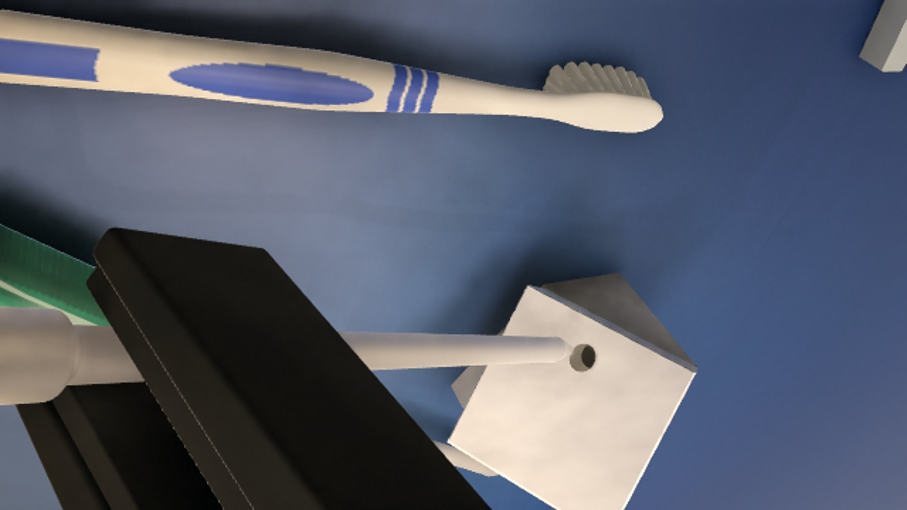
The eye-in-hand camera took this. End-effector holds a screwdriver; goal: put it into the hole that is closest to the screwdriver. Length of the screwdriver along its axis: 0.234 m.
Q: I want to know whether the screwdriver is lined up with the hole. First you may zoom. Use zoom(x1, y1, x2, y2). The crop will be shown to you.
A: zoom(480, 260, 630, 410)
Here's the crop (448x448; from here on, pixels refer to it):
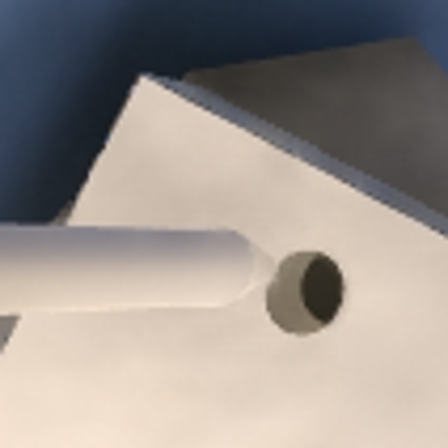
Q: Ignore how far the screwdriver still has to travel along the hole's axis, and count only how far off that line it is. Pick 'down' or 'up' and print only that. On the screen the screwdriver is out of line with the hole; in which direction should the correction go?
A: down
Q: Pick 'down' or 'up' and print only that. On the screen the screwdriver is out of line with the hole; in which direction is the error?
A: up
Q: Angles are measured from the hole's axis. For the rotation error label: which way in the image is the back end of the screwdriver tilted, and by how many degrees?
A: Left, 12°
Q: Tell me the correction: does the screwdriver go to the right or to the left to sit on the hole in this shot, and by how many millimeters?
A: To the right, 2.1 millimeters
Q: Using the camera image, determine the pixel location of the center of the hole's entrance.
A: (304, 292)
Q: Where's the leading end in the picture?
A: (266, 267)
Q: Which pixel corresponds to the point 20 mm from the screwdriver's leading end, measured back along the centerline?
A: (168, 266)
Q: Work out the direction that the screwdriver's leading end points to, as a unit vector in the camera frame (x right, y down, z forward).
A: [0.50, 0.10, 0.86]
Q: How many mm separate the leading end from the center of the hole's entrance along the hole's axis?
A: Can't tell exactly when looking along the axis: roughly 0 to 18 mm. A look from the side would help.
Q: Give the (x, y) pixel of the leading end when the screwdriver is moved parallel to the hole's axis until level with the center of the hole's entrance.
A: (279, 265)
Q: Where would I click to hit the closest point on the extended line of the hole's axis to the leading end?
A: (291, 295)
